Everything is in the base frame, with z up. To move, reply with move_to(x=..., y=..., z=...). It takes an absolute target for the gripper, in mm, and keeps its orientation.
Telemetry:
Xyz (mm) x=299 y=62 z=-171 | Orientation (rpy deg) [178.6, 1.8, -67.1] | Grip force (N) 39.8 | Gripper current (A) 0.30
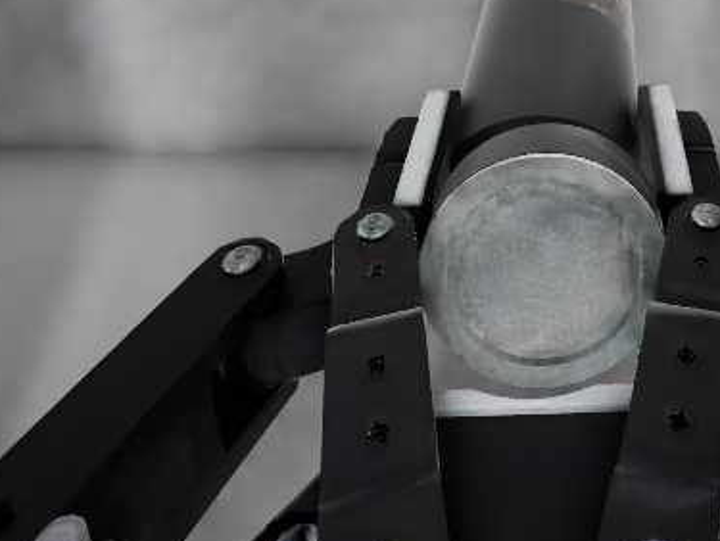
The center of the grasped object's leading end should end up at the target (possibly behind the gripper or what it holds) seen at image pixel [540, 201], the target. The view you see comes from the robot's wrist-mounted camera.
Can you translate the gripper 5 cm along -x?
move_to(x=249, y=62, z=-171)
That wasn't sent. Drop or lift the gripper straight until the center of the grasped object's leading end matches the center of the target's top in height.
move_to(x=299, y=62, z=-184)
